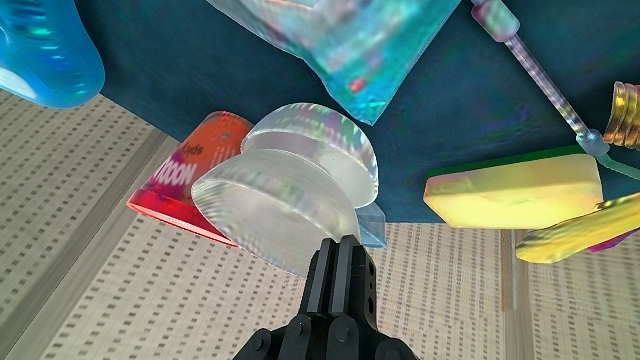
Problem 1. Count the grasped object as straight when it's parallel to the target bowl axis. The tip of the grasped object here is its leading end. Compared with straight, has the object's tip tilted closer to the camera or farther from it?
Farther from the camera.
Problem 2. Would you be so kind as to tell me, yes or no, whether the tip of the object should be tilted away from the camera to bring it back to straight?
No
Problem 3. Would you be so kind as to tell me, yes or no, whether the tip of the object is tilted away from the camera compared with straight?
Yes
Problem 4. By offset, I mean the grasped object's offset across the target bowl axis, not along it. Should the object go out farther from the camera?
Yes
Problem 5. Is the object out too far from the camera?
No
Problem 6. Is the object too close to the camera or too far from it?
Too close
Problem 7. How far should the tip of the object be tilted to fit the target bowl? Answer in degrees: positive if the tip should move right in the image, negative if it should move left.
-9°
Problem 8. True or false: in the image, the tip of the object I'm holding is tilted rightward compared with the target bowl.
True
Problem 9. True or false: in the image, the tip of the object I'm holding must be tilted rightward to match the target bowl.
False
